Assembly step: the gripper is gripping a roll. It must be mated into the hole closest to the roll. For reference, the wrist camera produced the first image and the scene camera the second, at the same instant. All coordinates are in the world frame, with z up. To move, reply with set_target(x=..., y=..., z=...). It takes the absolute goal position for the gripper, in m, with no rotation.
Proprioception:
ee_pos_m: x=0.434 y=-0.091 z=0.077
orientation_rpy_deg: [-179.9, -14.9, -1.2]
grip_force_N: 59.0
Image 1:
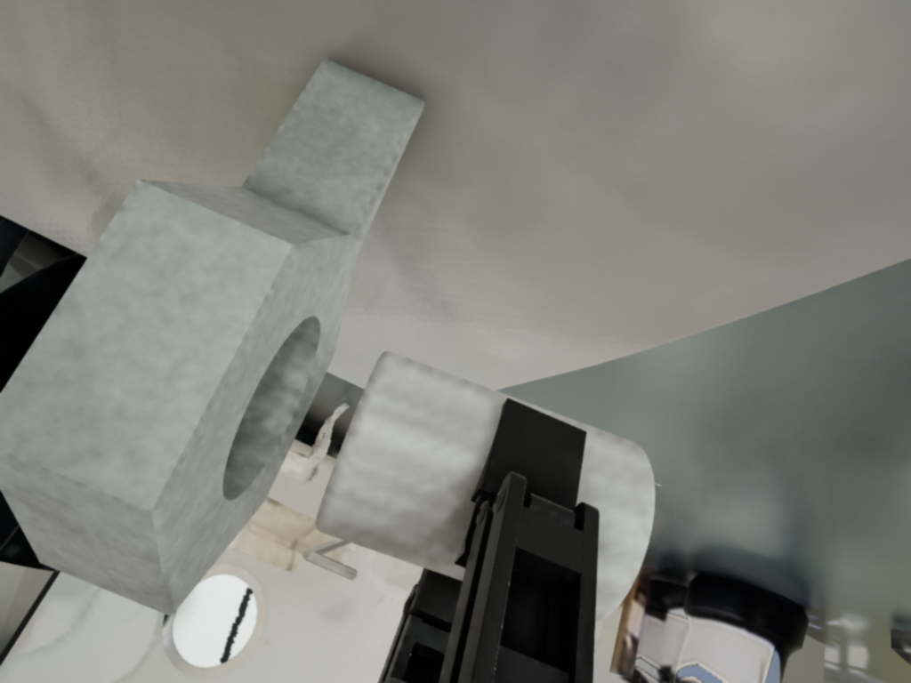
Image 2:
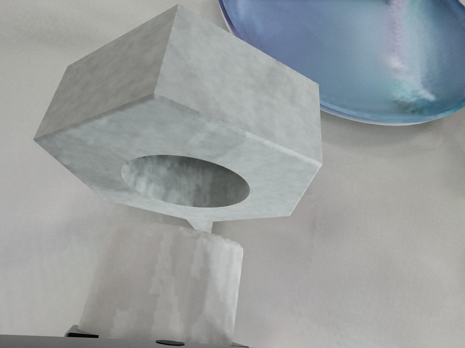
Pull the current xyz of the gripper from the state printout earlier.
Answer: x=0.434 y=-0.091 z=0.077
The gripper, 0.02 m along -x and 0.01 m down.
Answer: set_target(x=0.414, y=-0.091, z=0.067)
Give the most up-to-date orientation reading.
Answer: [-179.9, -14.9, -1.2]
